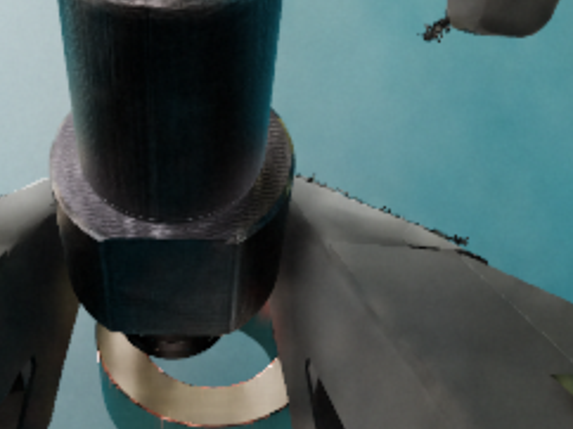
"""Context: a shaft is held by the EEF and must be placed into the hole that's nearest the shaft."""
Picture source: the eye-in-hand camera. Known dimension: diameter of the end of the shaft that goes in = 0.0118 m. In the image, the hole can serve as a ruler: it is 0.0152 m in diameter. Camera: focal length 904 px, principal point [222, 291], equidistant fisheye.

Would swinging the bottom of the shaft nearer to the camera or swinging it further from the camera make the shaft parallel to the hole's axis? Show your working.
If it were straight, the shaft would be seen about 37° from end-on
It's seen about 30° from end-on
Its back end leans 37 - 30 = 7° nearer to the camera, so its bottom points further from the camera
Final answer: Nearer
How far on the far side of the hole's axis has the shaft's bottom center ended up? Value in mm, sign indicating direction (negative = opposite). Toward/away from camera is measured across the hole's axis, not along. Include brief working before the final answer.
Bottom at [172, 315], hole at [211, 326]
Gap along the axis ≈ 2.0 mm
Pushed straight in, it lands at [172, 326]
Its miss has a component of 1.1 px nearer to the camera
Scale that way ≈ 7.54 px/mm
Offset = 1.1 / 7.54 = 0.1 mm
Final answer: -0.1
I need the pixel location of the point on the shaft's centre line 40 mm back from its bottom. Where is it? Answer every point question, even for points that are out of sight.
[167, 26]
